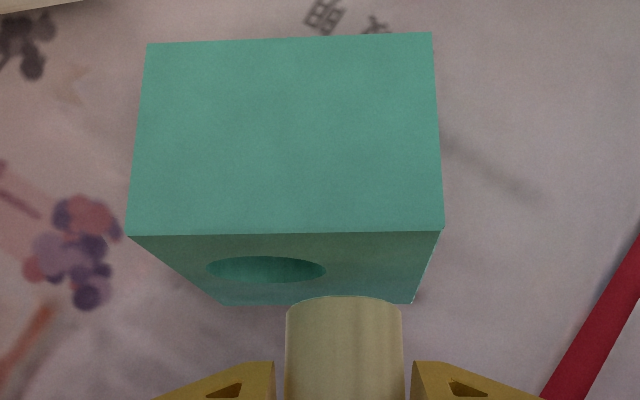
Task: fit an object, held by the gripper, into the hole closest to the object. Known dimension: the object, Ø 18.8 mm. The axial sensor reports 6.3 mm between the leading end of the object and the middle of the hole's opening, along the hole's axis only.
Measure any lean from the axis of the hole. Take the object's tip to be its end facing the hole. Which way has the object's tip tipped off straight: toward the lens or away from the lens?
Away from the lens, by 7°.
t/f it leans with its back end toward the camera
true
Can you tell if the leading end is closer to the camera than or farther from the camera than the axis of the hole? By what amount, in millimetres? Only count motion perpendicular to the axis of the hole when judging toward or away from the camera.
Farther, 2 mm
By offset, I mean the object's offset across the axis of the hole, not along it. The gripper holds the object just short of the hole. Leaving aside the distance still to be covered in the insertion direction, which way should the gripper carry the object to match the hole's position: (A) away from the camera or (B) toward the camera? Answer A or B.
B
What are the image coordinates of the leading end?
(343, 311)
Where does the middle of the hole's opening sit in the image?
(266, 270)
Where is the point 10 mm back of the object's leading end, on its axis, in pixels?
(344, 373)
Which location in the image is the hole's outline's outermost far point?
(269, 283)
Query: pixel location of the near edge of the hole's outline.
(262, 255)
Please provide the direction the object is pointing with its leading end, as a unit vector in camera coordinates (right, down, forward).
[0.01, -0.89, 0.45]
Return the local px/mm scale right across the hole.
6.0
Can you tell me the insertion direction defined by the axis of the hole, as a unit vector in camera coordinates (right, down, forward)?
[0.00, -0.94, 0.34]
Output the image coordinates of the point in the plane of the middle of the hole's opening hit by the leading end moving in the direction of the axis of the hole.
(343, 274)
